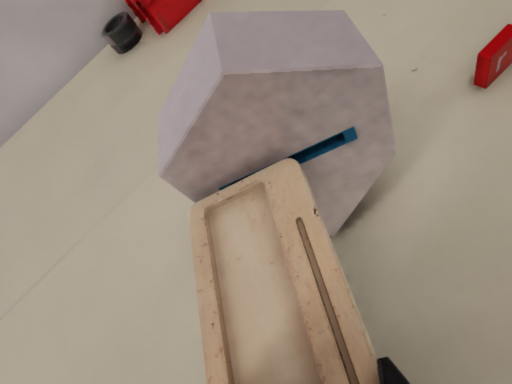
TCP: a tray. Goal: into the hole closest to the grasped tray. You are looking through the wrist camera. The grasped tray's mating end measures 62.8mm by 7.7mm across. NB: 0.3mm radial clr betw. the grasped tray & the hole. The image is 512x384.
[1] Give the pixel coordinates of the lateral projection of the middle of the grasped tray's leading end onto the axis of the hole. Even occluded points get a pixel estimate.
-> x=287, y=170

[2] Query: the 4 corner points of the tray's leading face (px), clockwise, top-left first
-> x=190, y=204, x=289, y=155, x=295, y=163, x=199, y=210

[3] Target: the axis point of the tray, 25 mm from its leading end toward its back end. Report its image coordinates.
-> x=251, y=226

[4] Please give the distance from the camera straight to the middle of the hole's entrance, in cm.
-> 16.3 cm

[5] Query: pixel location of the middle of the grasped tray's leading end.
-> x=241, y=184

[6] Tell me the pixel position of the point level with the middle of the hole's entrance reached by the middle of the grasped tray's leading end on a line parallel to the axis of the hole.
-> x=240, y=178

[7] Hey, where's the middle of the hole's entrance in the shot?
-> x=285, y=164

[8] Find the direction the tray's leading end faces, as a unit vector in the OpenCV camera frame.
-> [-0.21, -0.80, 0.56]

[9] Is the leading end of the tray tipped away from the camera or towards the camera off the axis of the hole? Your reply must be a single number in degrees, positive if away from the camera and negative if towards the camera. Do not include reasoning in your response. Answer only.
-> -1

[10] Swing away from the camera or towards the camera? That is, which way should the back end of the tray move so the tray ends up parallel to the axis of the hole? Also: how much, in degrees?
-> 1° towards

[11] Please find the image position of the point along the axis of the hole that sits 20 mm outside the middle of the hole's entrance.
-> x=295, y=196

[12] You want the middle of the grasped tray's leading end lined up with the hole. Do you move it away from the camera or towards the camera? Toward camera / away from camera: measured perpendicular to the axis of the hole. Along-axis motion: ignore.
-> Towards

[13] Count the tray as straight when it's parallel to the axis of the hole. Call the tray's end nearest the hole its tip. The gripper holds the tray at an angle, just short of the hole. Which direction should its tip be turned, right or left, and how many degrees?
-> Right, 2 degrees

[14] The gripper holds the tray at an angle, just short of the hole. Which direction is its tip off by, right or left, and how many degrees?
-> Left, 2 degrees

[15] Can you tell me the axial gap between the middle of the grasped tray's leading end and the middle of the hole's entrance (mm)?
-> 4.4
